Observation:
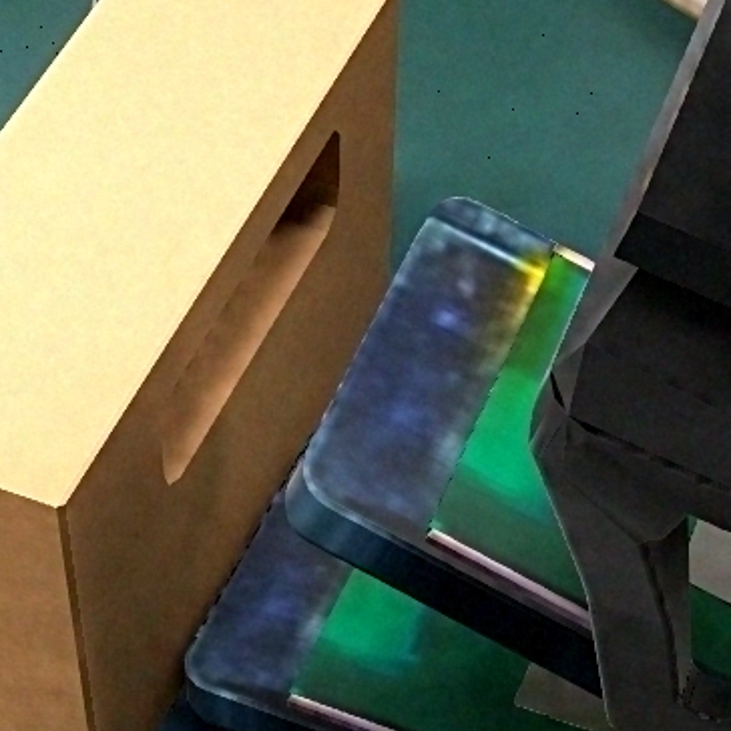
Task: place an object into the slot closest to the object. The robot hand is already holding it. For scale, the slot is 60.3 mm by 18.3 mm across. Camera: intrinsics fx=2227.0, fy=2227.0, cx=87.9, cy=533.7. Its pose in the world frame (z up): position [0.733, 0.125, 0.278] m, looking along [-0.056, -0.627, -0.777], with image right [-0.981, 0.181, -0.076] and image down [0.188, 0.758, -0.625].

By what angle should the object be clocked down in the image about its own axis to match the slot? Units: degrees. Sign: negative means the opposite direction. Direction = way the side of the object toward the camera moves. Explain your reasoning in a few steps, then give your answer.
Across its leading end, its midline runs from (282, 495) to (427, 214)
Matched to the slot, that would run from (283, 494) to (427, 215)
So it's rolled about 1° down in the image
Final answer: -1

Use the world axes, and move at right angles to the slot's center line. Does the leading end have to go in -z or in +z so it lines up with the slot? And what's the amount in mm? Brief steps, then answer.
Move down in the image ≈ -1.6 mm, along [0.45, 0.60, -0.66]
Move away from the camera ≈ 18.4 mm, along [-0.40, -0.53, -0.75]
z: -1.6 × -0.66 + 18.4 × -0.75 = -12.7 mm
Final answer: -z, 12.7 mm

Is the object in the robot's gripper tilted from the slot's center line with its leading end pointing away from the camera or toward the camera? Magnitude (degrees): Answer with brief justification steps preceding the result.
If it were straight, the object would be seen about 76° from end-on
It's seen about 91° from end-on
Its rear end leans 91 - 76 = 15° away from the camera, so its leading end points toward the camera
Final answer: toward, 15°

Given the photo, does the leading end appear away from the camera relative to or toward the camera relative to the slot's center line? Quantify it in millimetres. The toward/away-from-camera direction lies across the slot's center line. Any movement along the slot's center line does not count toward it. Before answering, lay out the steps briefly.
Leading end at (358, 348), slot at (255, 305)
Gap along the axis ≈ 20.7 mm
Pushed straight in, it lands at (212, 304)
Its miss has a component of 41.4 px toward the camera
Scale that way ≈ 2.25 px/mm
Offset = 41.4 / 2.25 = 18.4 mm
Final answer: toward, 18.4 mm

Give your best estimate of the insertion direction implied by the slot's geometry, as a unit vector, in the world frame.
[0.80, -0.61, 0.00]

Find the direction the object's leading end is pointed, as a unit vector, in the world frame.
[0.77, -0.54, 0.33]

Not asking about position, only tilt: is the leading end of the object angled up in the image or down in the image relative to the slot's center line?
up

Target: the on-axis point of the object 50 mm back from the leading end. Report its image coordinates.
(704, 532)

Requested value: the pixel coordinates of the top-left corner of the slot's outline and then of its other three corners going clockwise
(340, 120), (339, 213), (166, 500), (158, 411)

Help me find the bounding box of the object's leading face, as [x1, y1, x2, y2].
[275, 194, 439, 507]

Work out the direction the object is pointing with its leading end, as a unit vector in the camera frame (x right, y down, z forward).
[-0.88, -0.47, 0.04]

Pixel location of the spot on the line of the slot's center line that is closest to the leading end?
(394, 346)
